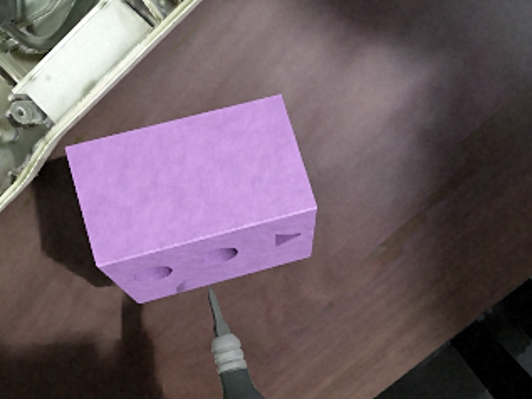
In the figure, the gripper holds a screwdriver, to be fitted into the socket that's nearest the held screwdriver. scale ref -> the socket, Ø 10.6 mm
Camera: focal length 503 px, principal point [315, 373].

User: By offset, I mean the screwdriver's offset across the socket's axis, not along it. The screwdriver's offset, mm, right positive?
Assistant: -5.1 mm
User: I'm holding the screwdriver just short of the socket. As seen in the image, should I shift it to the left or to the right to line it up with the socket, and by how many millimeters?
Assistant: To the right, 5.1 mm
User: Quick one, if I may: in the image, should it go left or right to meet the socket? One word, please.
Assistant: right
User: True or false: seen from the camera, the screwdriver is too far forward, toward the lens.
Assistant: True
